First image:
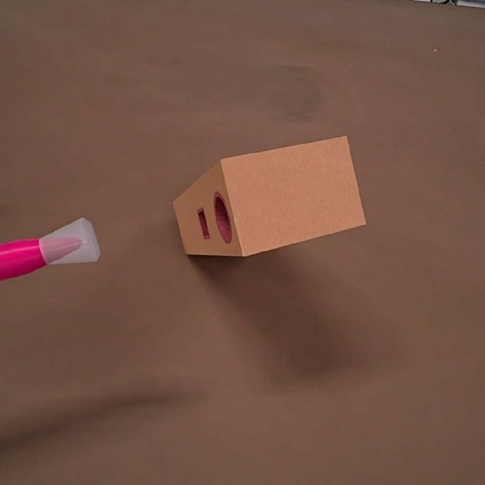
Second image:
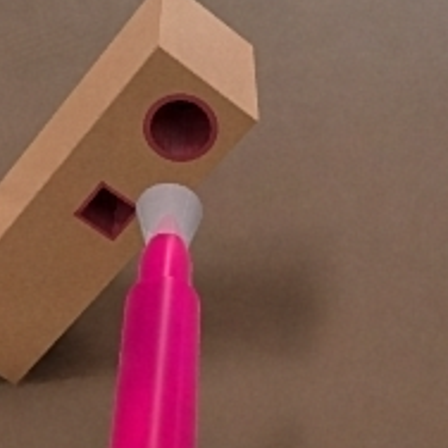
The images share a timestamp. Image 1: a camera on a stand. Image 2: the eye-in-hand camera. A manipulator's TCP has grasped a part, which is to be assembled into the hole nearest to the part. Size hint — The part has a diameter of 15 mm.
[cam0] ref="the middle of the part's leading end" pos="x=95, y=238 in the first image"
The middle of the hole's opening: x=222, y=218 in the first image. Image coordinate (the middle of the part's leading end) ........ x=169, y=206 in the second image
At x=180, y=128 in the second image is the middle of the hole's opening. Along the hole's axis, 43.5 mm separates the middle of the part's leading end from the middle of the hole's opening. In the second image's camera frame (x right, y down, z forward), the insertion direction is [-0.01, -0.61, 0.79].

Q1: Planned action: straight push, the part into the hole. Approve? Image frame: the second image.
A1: Not yet. Swing the part's rear end 4° towards the camera, pivoting on its leading end. Move the part 1.7 mm right and 2.4 mm away from the camera. Then guide it straight in.

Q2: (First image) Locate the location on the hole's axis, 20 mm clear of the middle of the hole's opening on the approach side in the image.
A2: x=168, y=230

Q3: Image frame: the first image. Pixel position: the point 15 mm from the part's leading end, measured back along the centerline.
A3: x=47, y=250

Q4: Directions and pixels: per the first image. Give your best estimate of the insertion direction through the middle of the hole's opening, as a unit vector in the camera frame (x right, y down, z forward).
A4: [0.92, -0.24, 0.30]

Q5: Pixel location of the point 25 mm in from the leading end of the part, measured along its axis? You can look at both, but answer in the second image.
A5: x=165, y=274

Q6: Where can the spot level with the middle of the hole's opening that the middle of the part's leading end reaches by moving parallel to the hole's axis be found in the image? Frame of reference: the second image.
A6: x=174, y=119

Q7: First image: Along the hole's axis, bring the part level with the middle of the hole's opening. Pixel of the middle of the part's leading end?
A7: x=221, y=210
